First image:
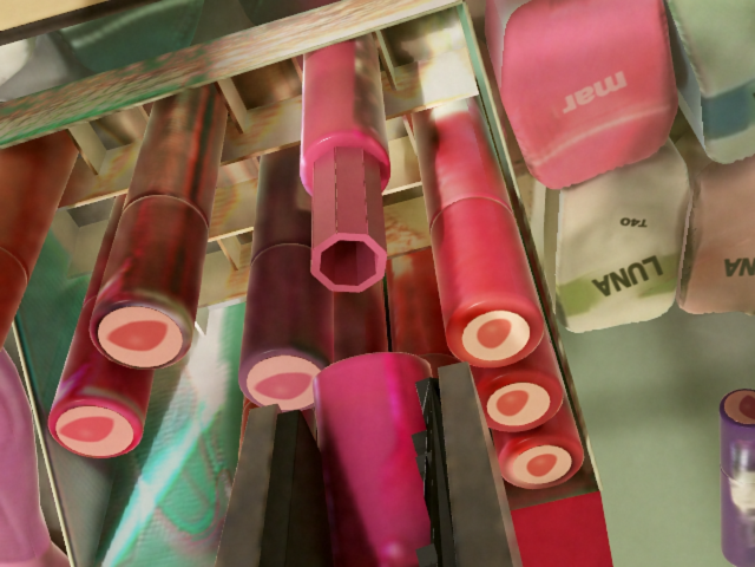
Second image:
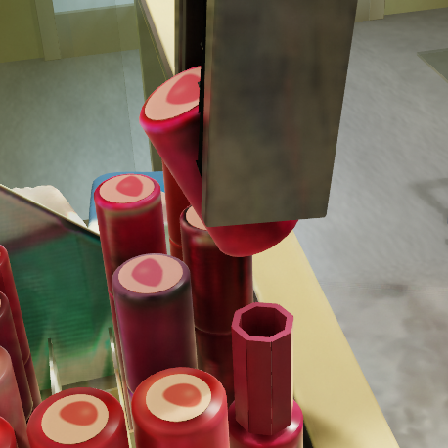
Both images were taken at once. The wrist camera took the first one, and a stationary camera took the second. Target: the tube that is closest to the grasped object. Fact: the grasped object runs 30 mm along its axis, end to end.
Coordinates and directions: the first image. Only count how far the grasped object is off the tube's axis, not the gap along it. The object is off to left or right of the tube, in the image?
Right
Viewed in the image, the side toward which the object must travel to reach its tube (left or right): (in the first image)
Left
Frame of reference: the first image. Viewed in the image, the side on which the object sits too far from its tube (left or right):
Right
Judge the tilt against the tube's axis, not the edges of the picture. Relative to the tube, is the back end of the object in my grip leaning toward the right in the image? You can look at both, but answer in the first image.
Yes
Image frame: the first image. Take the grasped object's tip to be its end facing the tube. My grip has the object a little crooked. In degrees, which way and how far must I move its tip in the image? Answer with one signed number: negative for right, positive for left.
-5°
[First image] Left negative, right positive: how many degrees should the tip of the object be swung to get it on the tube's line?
5°
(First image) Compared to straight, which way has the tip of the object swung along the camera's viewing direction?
Toward the camera
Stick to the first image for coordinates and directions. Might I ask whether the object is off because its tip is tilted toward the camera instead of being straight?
Yes
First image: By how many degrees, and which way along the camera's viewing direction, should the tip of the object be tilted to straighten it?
23° away from the camera
